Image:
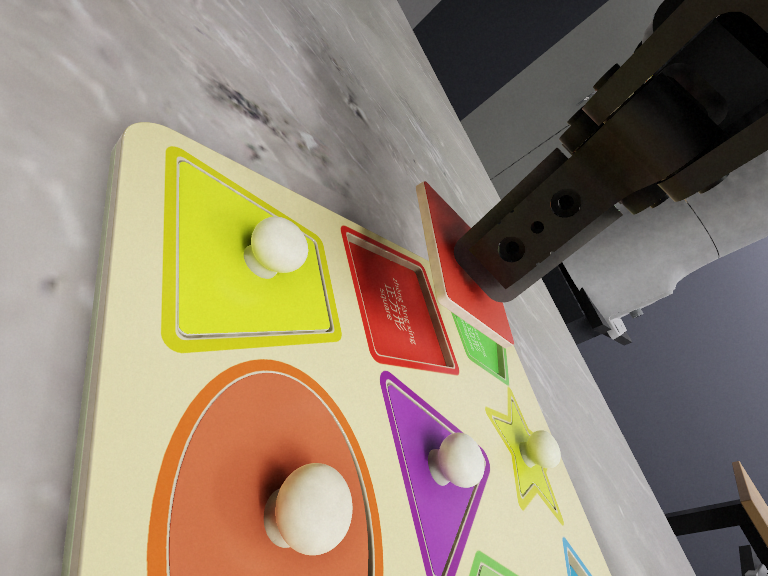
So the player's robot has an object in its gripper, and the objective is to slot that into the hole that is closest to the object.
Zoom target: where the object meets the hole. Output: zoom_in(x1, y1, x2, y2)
zoom_in(280, 150, 600, 470)
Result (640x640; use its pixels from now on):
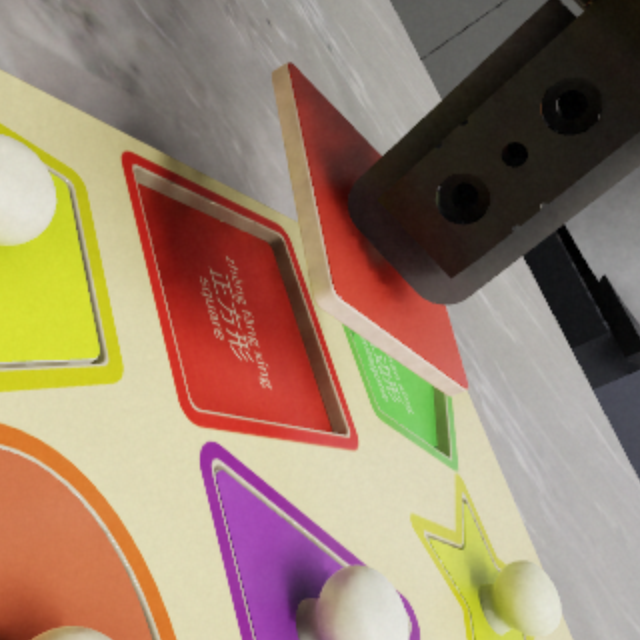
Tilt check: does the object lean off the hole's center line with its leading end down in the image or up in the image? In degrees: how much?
5° up
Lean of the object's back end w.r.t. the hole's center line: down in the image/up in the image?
Down
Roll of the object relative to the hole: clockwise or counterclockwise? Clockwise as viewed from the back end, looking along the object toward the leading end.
Clockwise
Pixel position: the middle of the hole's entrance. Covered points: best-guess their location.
(246, 305)
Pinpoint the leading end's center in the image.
(362, 237)
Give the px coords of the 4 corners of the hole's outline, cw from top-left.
(132, 163), (282, 235), (351, 436), (192, 408)
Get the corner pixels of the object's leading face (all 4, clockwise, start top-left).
(269, 68), (395, 193), (452, 399), (312, 304)
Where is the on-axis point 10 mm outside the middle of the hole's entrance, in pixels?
(291, 277)
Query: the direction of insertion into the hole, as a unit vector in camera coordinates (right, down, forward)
[-0.74, 0.48, 0.48]
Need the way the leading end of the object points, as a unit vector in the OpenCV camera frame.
[-0.78, 0.40, 0.48]
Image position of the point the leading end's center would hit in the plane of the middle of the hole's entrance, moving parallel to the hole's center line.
(245, 308)
